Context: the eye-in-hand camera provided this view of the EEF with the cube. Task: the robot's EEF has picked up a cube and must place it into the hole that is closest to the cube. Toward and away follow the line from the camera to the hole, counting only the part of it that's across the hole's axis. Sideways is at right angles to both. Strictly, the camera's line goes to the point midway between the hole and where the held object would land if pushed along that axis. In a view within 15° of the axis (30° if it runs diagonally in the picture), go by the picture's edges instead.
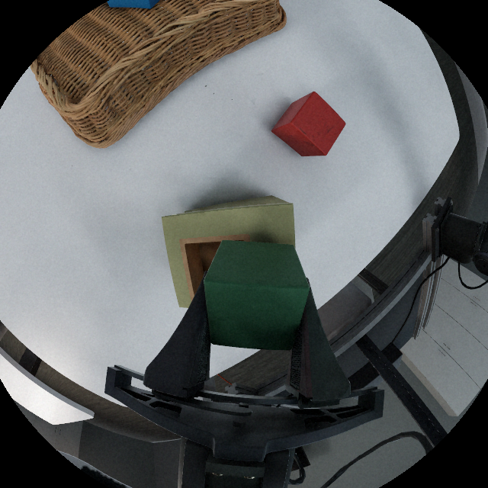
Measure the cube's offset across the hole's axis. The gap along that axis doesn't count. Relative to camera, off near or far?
Near

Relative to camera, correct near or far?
Far

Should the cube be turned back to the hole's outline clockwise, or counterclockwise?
counterclockwise

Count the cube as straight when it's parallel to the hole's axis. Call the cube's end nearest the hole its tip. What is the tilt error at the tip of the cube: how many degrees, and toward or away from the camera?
7° toward the camera

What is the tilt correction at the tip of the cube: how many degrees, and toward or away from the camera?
7° away from the camera

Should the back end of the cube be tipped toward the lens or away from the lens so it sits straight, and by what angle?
Toward the lens, 7°

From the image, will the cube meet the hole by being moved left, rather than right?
Yes

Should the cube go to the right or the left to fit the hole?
It should go to the left.

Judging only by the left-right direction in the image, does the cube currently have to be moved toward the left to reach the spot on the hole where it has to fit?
Yes

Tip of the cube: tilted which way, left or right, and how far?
8° to the left
